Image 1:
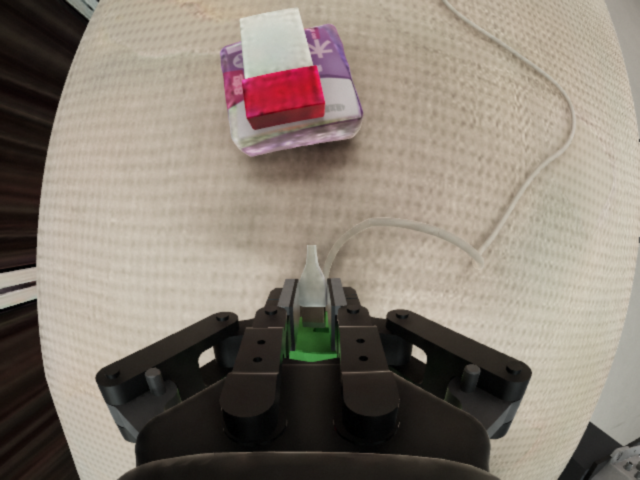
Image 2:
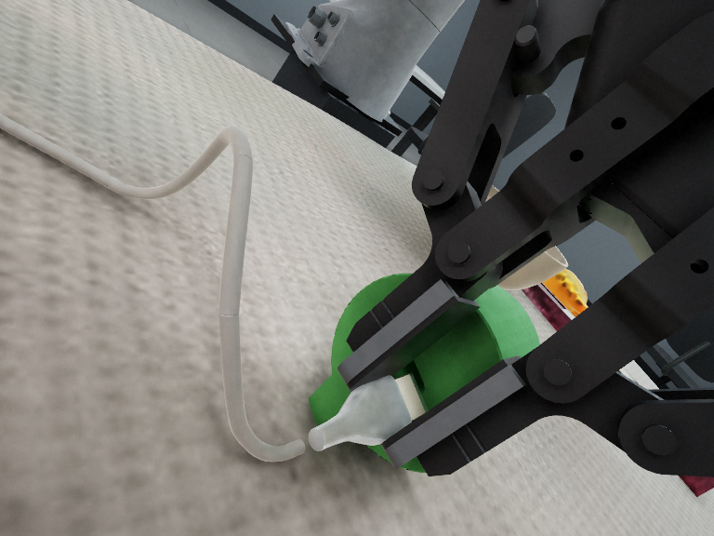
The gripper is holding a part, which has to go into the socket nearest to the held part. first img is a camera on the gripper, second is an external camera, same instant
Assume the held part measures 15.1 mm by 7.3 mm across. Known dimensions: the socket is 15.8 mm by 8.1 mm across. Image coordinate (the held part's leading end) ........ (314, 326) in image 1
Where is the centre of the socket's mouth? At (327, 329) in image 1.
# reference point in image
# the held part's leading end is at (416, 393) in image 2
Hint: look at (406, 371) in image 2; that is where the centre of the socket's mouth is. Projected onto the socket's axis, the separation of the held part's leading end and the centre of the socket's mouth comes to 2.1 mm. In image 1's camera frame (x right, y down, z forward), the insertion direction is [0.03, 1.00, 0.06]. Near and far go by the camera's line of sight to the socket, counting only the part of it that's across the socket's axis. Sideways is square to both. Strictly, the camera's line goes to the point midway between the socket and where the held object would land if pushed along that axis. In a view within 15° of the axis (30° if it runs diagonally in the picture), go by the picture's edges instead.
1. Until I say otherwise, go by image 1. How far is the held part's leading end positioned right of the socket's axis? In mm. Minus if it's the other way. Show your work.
Leading end at (314, 326), socket at (327, 329)
Gap along the axis ≈ 2.1 mm
Pushed straight in, it lands at (314, 330)
Its miss has a component of 13.5 px left
Scale that way ≈ 1.85 px/mm
Offset = 13.5 / 1.85 = 7.3 mm
Answer: -7.3
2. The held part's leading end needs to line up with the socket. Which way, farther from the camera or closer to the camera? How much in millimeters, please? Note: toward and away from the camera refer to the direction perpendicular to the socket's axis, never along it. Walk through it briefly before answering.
Image 1: leading end at (314, 326), socket at (327, 329)
Image 2: leading end at (416, 393), socket at (406, 371)
Let g be the gap along the axis, d the offset away from image 1's camera, and s the offset to the right in image 1
s ≈ -7.3 mm
In image 1 it looks 1.9 mm out along the axis: 0.94 g + 0.35 d + 0.01 s = 1.9
In image 2 it looks -0.8 mm out along the axis: 0.52 g + 0.82 d + 0.24 s = -0.8
Solving: g = 2.2 mm, d = -0.2 mm
Answer: 0.2 mm farther
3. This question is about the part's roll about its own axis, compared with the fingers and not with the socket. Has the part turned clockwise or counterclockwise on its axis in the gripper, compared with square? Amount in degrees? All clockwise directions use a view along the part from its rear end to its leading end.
14° clockwise
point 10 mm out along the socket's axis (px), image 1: (327, 312)
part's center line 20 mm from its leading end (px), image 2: (378, 410)
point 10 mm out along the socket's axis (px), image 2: (388, 377)
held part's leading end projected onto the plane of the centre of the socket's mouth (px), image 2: (420, 391)
